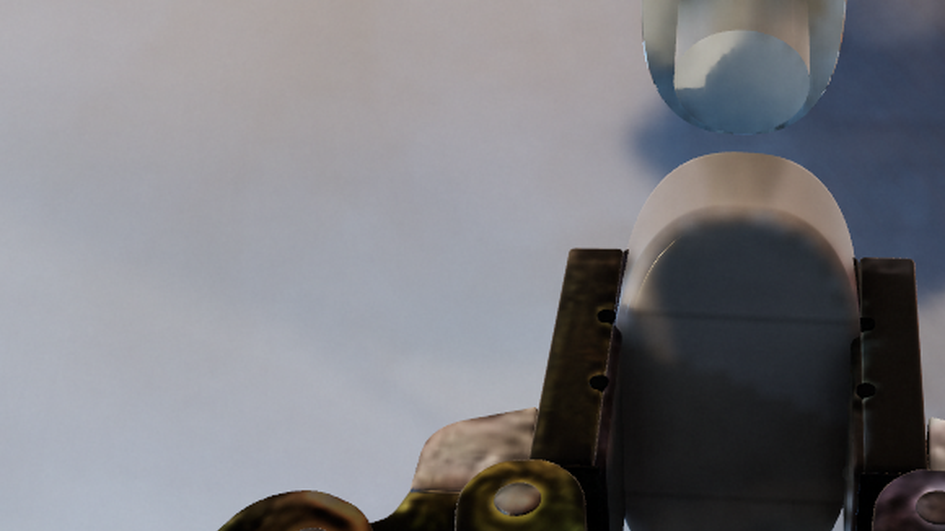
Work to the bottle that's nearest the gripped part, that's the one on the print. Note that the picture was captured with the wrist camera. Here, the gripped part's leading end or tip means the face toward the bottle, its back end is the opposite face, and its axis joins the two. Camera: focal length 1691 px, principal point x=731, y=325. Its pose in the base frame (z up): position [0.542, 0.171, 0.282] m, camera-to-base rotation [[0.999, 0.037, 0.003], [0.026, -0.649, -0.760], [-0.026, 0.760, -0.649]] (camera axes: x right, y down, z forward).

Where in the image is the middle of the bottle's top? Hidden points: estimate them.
x=741, y=83
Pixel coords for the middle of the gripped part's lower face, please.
x=736, y=336
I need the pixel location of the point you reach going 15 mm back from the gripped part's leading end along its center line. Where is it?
x=734, y=388
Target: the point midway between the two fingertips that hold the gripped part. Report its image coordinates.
x=738, y=321
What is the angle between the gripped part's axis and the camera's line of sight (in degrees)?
23
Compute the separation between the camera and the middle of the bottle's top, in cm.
22.6 cm
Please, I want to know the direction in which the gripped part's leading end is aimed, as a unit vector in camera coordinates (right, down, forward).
[0.02, -0.38, 0.93]
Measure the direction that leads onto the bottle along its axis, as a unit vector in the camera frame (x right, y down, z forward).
[0.03, -0.76, 0.65]
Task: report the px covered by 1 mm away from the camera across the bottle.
5.7
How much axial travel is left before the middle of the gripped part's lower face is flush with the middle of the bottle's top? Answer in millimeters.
40.9 mm
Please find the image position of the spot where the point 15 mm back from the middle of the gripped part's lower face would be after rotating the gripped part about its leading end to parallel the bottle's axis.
x=733, y=438
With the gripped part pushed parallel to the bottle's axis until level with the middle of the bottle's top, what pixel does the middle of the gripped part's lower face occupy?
x=744, y=103
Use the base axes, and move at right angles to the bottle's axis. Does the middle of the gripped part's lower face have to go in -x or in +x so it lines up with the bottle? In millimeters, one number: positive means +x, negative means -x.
-0.4
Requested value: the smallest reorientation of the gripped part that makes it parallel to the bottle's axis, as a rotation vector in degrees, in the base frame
[27, 0, 0]
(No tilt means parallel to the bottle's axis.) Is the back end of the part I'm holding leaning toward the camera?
Yes.
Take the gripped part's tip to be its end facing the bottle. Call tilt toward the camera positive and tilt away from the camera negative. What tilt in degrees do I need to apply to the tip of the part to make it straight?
+27°
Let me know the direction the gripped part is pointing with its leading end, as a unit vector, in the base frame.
[0.01, -0.46, -0.89]
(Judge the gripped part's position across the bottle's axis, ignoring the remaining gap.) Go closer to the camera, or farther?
Closer.
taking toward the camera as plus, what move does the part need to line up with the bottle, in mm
+3.5 mm
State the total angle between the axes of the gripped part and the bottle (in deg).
27
